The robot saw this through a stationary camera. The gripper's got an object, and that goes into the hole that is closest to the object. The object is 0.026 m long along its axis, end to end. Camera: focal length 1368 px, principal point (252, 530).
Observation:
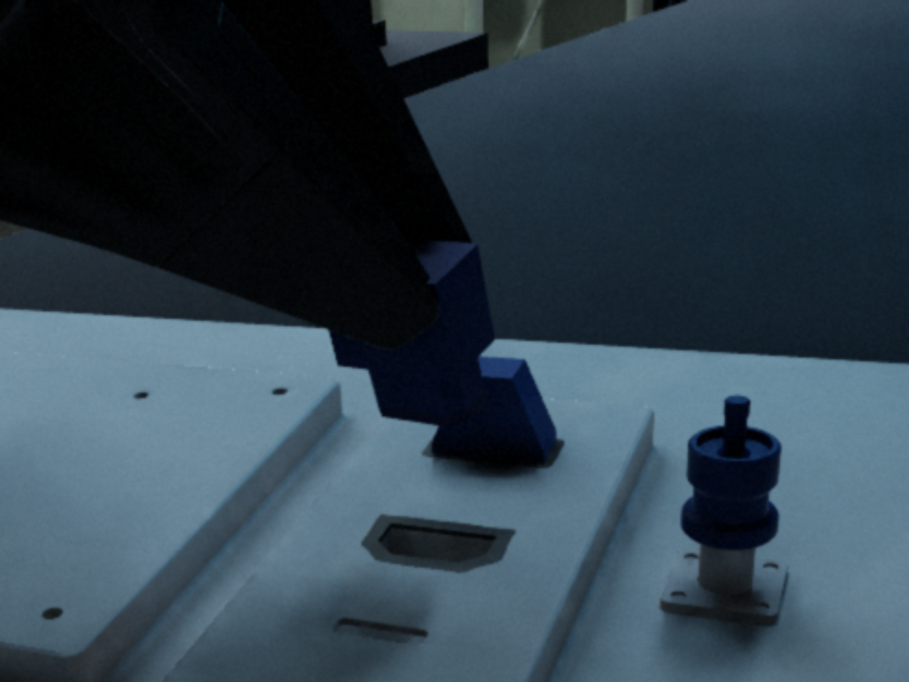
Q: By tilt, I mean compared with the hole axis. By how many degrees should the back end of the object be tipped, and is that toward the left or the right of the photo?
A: 8.2°, toward the right.

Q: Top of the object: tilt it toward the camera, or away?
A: Away
